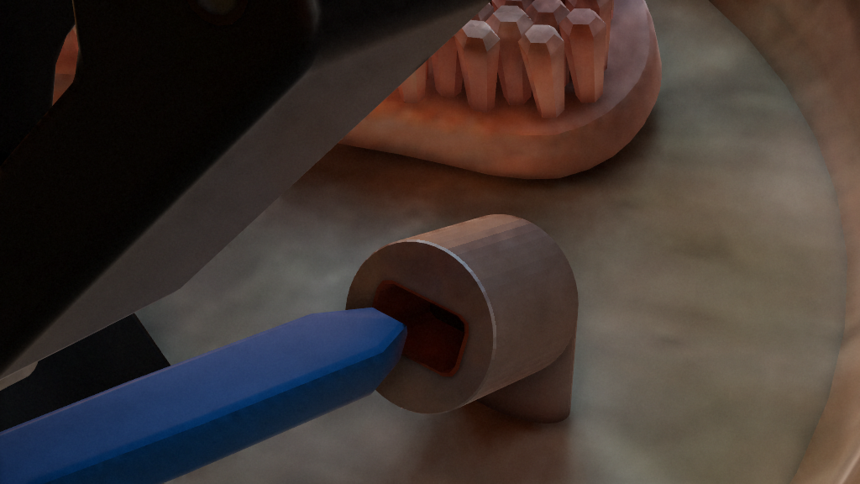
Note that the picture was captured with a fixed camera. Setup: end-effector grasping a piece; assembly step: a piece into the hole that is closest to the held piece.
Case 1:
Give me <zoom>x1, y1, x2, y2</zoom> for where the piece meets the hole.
<zoom>150, 34, 600, 484</zoom>
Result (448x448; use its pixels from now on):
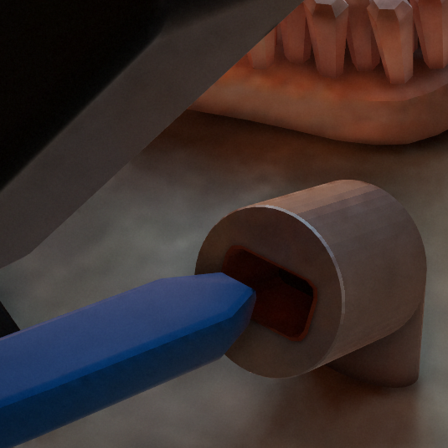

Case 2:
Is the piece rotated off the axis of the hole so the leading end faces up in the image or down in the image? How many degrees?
Up, 1.0°

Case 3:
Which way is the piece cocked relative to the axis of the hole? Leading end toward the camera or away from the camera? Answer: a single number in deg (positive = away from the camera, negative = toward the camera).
-0.4

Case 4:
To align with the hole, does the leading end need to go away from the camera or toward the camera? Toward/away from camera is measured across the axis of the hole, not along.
Toward

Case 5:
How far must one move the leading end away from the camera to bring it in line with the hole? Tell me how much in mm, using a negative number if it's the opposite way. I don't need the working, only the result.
-5
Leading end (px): (233, 300)
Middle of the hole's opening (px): (266, 292)
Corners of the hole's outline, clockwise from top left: (232, 243), (317, 286), (300, 342), (217, 299)
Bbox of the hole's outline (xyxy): [217, 243, 317, 342]
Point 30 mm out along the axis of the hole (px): (162, 331)
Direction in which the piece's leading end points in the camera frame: [0.53, -0.18, 0.83]
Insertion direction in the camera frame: [0.53, -0.16, 0.83]
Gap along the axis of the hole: 3 mm
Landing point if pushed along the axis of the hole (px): (242, 297)
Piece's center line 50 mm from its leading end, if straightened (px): (44, 370)
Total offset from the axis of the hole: 5 mm
